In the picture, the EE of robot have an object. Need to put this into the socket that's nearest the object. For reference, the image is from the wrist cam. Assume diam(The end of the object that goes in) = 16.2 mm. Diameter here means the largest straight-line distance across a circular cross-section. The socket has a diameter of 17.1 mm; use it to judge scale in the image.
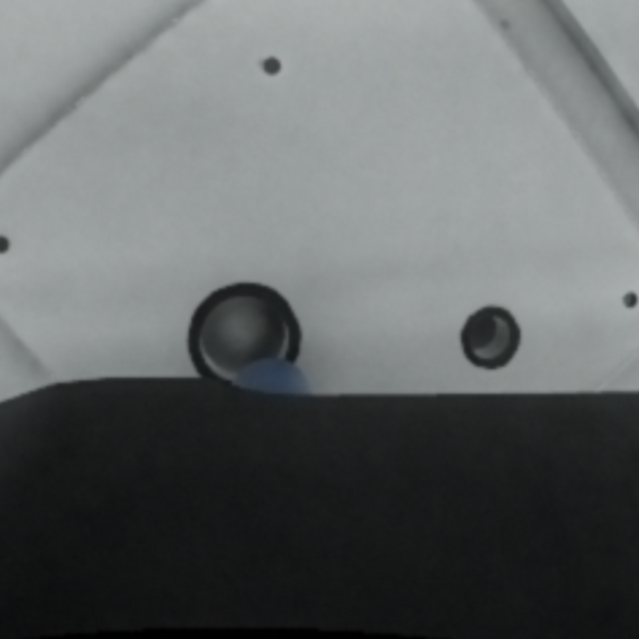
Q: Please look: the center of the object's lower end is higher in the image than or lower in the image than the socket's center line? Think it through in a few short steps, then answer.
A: Leading end at [270, 398], socket at [244, 340]
Gap along the axis ≈ 3.0 mm
Pushed straight in, it lands at [269, 394]
Its miss has a component of 54.4 px down in the image
Scale that way ≈ 5.02 px/mm
Offset = 54.4 / 5.02 = 10.8 mm
Answer: Lower
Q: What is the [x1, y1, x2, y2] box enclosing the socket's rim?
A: [199, 296, 288, 383]
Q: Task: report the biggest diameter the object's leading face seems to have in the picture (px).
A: 84 px
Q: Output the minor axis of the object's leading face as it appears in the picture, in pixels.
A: 80 px
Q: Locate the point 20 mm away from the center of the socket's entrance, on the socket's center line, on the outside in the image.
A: [248, 363]
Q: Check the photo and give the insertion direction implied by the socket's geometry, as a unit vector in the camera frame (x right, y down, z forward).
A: [-0.10, -0.21, 0.97]
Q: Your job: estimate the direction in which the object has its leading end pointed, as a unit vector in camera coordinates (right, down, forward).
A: [-0.09, -0.21, 0.97]
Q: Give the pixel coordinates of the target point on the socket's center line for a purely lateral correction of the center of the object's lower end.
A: [244, 343]
